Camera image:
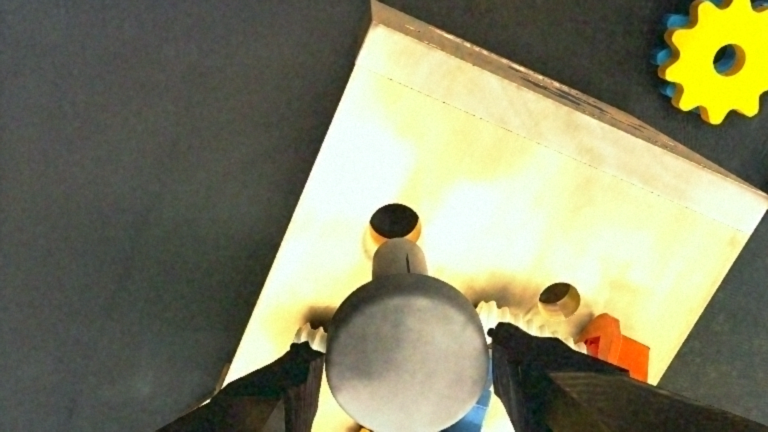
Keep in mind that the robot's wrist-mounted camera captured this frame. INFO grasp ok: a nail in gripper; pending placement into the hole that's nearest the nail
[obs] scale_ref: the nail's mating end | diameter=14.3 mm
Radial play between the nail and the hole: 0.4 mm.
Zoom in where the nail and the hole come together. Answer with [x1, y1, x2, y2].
[290, 170, 480, 360]
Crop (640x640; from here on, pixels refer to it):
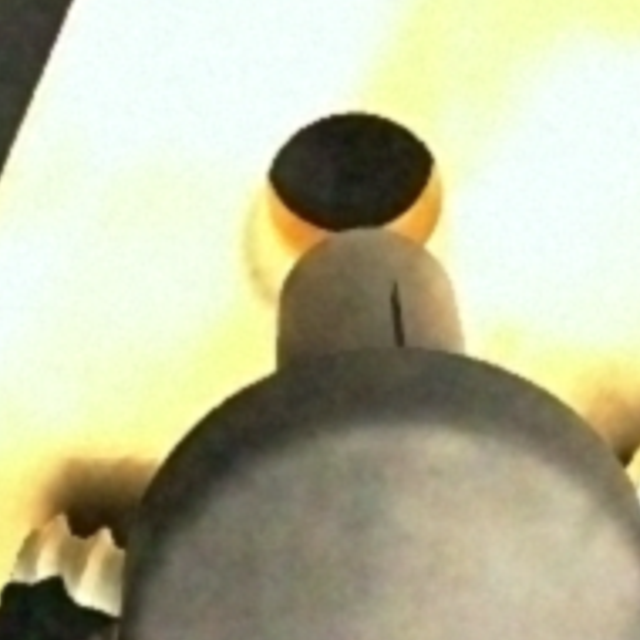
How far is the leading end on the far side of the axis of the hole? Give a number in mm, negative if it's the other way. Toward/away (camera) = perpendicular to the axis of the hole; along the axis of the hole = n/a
2.3
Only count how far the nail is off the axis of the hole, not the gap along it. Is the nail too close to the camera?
No.
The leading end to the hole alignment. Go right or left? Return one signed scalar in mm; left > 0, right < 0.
0.3
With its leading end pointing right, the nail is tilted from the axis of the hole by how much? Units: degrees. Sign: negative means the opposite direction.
0
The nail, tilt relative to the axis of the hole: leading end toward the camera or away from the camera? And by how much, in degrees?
0 degrees
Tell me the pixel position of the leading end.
(367, 309)
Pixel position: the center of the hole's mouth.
(353, 197)
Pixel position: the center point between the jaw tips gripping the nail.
(391, 607)
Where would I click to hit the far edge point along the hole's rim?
(361, 281)
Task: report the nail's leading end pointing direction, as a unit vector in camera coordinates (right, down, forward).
[-0.01, -0.32, 0.95]
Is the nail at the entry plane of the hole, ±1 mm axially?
no
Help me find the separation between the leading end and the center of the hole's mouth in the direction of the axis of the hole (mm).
19.4 mm
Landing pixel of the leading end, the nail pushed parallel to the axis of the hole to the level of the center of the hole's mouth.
(358, 222)
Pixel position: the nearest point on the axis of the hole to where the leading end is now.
(361, 282)
